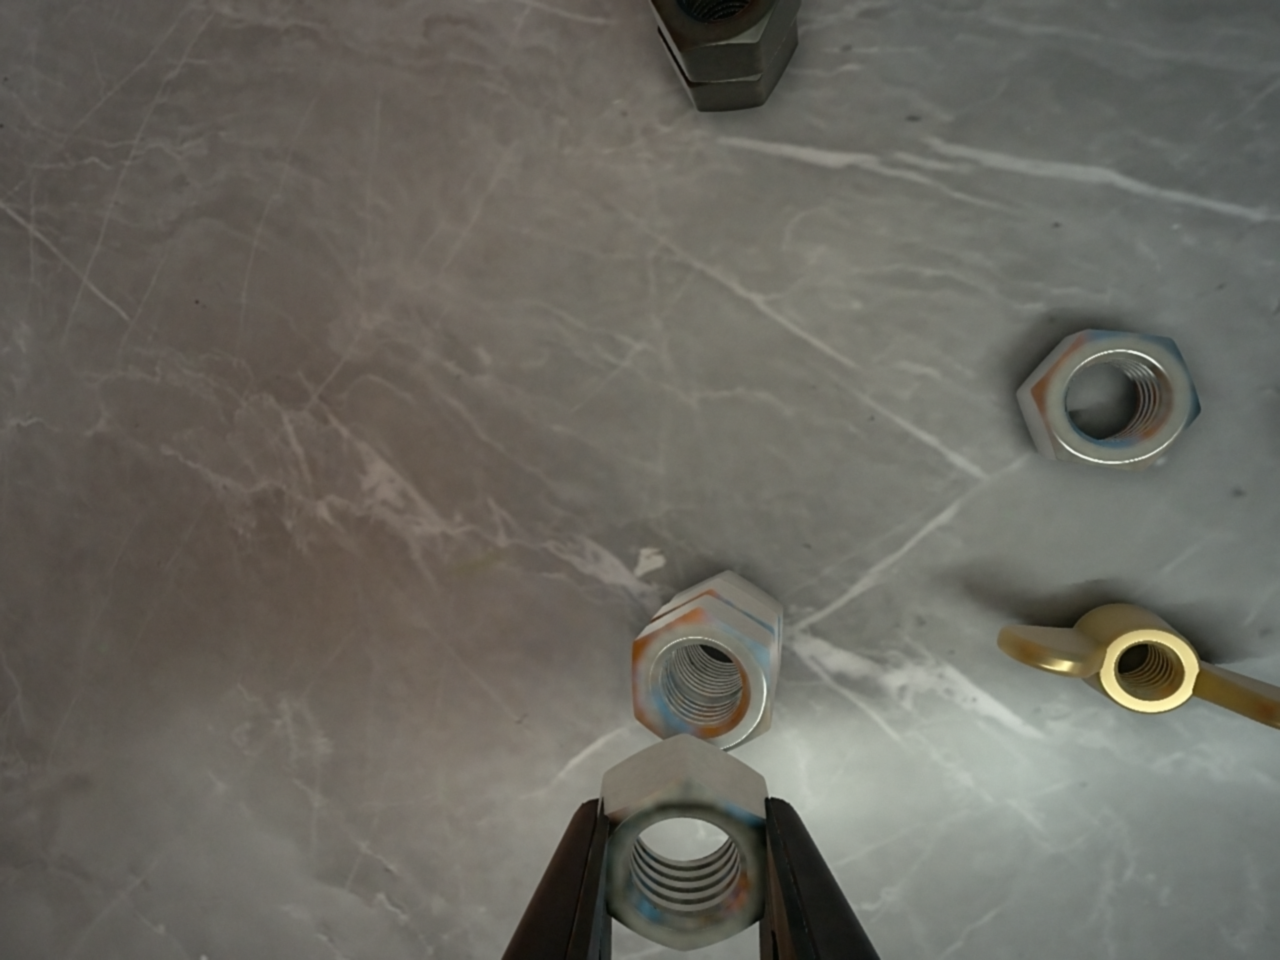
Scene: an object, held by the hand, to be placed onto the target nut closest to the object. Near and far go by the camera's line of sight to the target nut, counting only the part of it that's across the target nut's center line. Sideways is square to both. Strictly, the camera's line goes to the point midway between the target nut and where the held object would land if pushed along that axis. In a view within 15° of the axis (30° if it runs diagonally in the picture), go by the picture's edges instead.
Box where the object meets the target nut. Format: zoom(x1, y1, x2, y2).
zoom(390, 540, 810, 960)
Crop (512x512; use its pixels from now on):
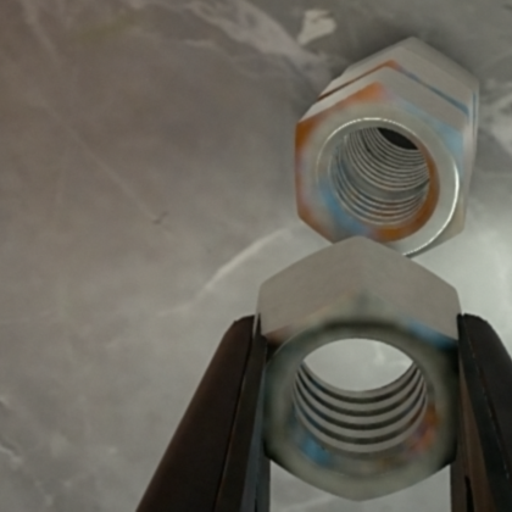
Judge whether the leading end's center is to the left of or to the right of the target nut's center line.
right
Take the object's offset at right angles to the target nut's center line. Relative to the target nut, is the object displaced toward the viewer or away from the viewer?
Away from the viewer
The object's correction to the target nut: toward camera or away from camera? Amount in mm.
Toward camera, 11.4 mm.
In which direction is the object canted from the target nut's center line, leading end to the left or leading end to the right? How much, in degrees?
left, 13.7°
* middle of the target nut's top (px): [374, 181]
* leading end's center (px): [357, 329]
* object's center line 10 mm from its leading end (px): [358, 390]
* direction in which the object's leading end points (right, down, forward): [0.04, -0.19, 0.98]
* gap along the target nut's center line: 15.3 mm
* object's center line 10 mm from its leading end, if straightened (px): [339, 379]
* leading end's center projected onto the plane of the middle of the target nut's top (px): [378, 269]
